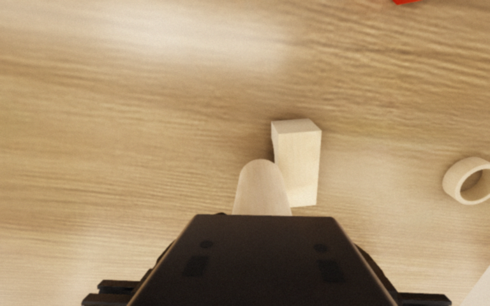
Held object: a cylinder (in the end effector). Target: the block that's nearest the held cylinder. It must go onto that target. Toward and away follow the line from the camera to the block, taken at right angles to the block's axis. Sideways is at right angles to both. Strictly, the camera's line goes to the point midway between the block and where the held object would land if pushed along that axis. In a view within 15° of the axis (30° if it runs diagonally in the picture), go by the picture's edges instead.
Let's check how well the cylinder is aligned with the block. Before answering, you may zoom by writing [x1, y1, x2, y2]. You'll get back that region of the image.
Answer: [140, 86, 360, 306]
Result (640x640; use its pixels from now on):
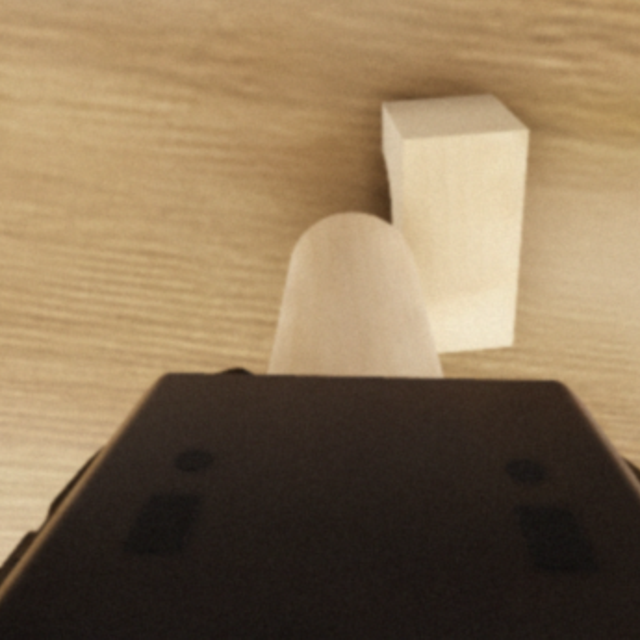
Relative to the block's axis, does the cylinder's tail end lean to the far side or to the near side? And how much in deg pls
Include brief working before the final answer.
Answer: Leading end at (351, 270)
30 mm back along its center line: (353, 326)
If it were straight, that would be at (370, 345)
The difference has a component of 22.6 px to the near side
At about 4.1 px/mm, that's 22.6 / 4.1 = 5.5 mm
Its tail end leans asin(5.5 / 30) = 11° that way, so its leading end points to the far side
So: 11° to the near side
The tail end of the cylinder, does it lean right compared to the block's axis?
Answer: No
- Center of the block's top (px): (462, 250)
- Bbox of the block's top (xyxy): [402, 128, 530, 357]
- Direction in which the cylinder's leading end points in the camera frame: [0.05, -0.28, 0.96]
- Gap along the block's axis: 5.5 mm
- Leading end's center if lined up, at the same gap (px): (468, 261)
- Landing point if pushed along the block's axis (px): (349, 259)
